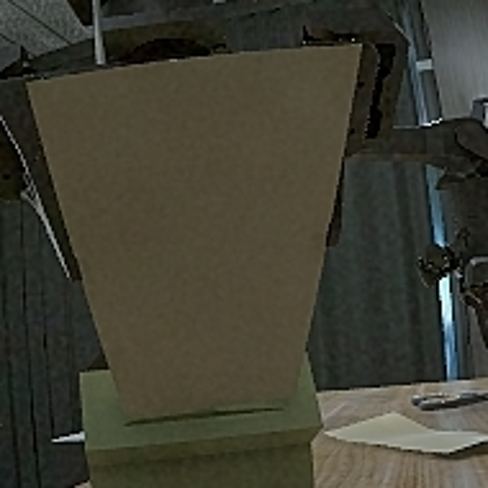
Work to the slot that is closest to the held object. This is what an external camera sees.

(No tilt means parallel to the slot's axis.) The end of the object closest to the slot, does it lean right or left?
It leans right.
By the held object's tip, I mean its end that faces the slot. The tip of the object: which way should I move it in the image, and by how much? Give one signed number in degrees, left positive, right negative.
8°
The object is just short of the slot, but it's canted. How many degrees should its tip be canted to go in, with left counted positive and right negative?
+8°
